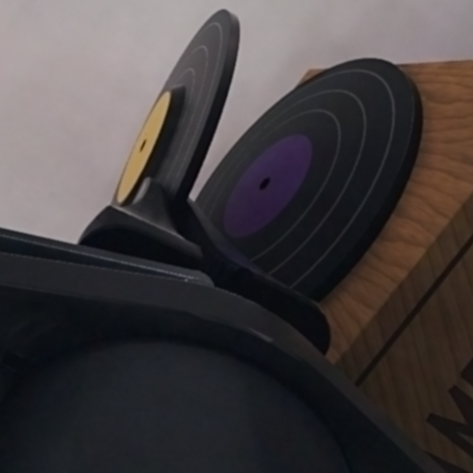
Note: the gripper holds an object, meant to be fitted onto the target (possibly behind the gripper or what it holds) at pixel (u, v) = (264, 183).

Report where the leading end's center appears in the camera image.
[159, 153]

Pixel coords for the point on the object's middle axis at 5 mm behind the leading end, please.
[150, 149]

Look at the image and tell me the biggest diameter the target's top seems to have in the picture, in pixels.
346

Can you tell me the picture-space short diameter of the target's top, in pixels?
156

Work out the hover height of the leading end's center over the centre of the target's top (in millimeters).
46.2

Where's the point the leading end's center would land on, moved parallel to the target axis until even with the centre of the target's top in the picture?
[235, 213]

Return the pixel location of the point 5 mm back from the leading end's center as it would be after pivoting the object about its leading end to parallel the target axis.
[151, 147]

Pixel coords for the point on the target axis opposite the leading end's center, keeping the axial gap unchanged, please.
[186, 122]

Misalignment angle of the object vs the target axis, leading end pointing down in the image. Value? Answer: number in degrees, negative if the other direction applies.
-13

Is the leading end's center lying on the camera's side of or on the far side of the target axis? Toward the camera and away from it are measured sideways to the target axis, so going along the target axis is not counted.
far side

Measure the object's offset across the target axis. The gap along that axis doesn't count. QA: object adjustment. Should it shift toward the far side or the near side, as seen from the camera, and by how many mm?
Near side, 5.4 mm

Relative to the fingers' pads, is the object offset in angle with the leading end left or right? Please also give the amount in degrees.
90° right

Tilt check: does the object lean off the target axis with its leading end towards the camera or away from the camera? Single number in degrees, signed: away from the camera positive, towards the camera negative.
1
